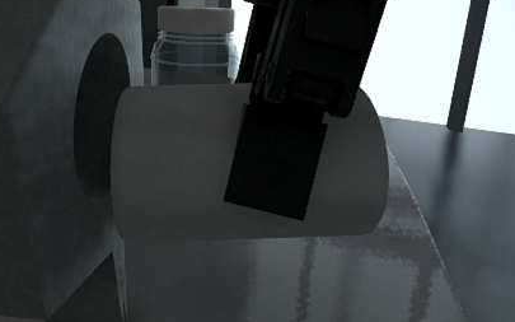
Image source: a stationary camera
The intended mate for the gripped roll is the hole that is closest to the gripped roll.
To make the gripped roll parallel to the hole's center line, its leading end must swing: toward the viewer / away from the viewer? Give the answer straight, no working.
Away
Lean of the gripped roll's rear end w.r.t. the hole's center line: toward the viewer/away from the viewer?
Away
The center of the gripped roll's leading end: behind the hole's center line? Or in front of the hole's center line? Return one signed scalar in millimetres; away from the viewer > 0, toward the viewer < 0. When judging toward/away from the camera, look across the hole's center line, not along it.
6
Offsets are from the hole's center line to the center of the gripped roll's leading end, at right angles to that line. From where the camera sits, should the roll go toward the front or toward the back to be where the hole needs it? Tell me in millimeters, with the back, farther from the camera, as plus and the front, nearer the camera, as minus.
-6 mm
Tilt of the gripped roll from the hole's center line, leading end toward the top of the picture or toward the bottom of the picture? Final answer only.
Down
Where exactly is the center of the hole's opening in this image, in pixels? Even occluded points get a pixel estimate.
(108, 115)
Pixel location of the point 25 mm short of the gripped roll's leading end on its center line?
(219, 158)
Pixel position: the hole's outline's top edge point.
(116, 36)
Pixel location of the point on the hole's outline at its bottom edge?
(99, 200)
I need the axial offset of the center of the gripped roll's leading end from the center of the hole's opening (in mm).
4 mm
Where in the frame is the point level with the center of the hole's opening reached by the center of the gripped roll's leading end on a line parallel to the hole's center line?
(111, 160)
